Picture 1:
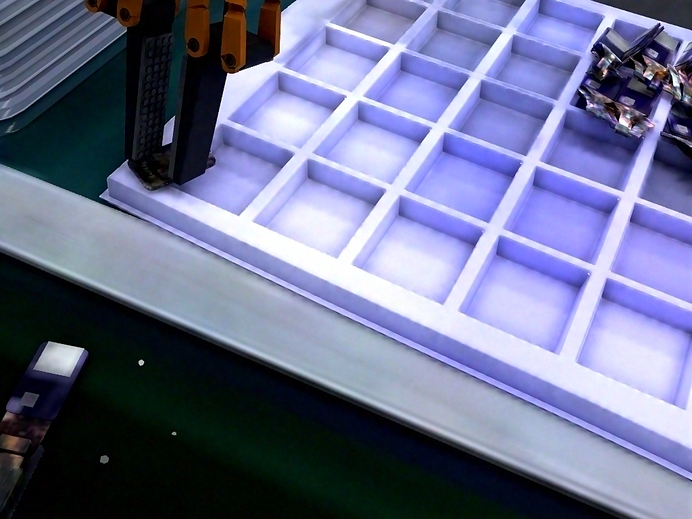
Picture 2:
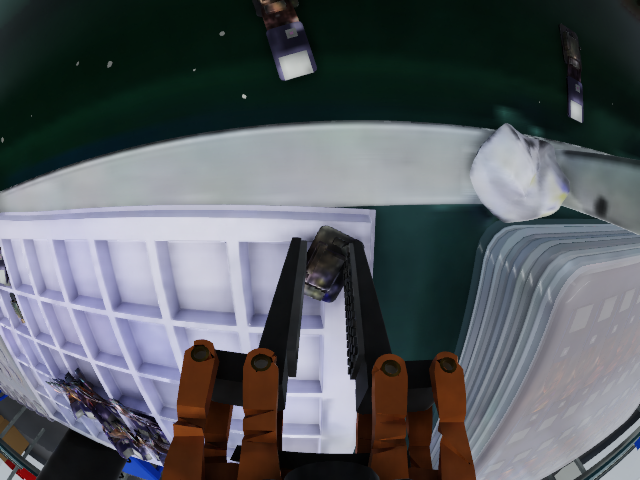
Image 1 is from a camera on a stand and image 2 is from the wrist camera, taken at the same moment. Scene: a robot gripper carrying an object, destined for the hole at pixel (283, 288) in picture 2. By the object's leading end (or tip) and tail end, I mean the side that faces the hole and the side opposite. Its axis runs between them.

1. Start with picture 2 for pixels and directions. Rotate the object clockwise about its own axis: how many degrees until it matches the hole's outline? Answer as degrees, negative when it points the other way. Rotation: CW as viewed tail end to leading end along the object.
-25.8
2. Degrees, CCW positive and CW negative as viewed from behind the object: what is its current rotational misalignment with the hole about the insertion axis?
-25.8°
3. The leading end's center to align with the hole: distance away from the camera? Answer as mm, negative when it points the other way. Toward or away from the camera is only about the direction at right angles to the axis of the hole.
17.4
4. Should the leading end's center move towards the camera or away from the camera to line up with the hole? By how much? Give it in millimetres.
Away, 17.4 mm
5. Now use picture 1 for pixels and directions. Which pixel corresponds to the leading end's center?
[172, 163]
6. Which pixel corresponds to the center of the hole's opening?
[229, 166]
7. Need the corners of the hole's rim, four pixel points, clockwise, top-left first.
[159, 181], [221, 123], [295, 152], [238, 215]
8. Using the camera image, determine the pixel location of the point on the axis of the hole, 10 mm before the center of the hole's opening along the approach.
[228, 151]
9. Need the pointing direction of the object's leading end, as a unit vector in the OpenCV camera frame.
[-0.07, 0.65, 0.76]
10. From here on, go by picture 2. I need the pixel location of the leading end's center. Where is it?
[327, 265]
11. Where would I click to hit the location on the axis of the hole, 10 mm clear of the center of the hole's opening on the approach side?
[281, 296]
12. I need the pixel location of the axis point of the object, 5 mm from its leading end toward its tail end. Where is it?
[328, 269]
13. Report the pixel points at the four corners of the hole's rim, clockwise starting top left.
[238, 241], [326, 242], [324, 328], [247, 326]
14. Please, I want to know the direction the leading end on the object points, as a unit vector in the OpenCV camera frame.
[0.00, -0.28, 0.96]
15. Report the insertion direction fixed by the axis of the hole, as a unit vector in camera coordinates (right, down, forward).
[-0.01, -0.30, 0.95]
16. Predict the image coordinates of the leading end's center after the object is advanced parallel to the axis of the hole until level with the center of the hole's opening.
[327, 264]
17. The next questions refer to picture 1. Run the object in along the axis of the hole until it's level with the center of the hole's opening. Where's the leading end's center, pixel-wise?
[172, 166]
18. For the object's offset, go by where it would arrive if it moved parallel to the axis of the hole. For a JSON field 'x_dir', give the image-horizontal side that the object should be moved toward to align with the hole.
right
